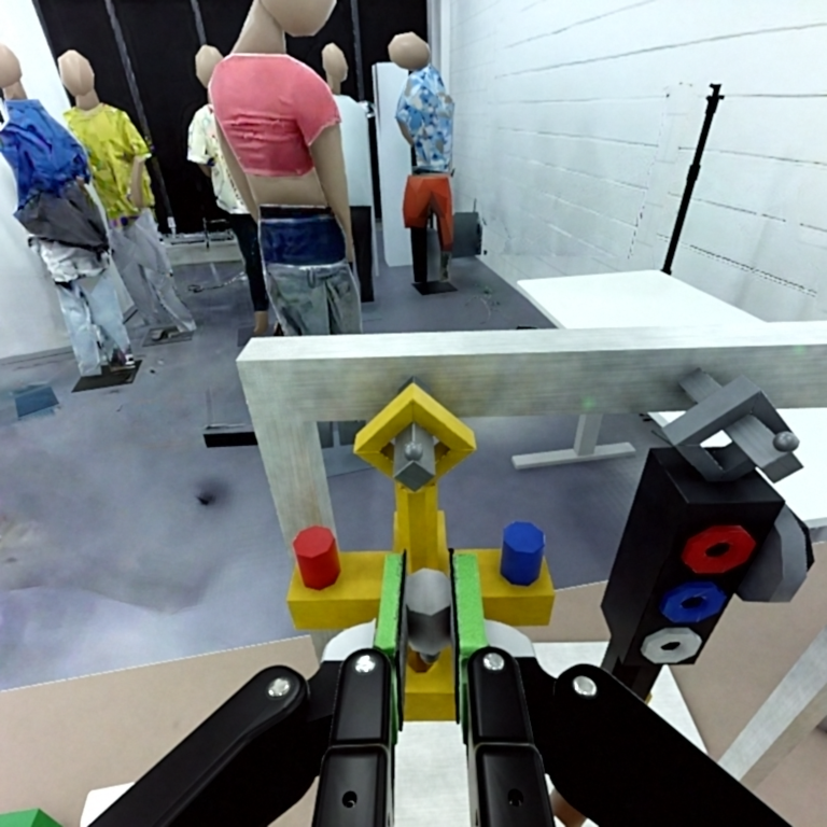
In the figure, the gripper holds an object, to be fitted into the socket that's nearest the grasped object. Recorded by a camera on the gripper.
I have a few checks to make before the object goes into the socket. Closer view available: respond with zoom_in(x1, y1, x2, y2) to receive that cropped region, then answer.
zoom_in(360, 590, 470, 700)
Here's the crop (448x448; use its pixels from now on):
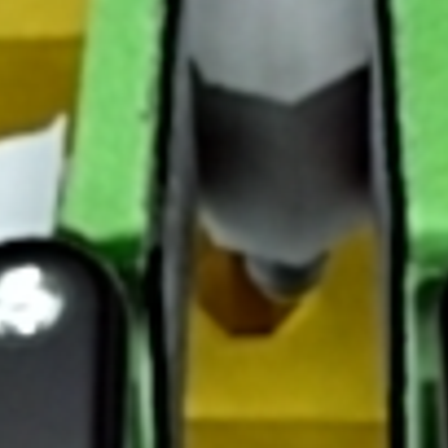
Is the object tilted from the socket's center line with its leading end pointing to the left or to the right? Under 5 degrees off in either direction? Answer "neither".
neither
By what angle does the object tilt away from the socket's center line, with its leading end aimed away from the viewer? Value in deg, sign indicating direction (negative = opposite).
-1.0
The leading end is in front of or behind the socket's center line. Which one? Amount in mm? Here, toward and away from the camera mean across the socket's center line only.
2.7 mm in front
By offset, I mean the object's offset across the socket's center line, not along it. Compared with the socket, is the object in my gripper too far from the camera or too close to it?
It's too close to the camera.
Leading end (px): x=288, y=284
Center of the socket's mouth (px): x=249, y=275
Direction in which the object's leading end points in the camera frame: [0.04, 0.84, 0.53]
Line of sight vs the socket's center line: 28.8 degrees
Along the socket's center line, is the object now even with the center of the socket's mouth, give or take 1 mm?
No
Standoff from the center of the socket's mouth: 3.3 mm
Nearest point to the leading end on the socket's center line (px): x=248, y=254
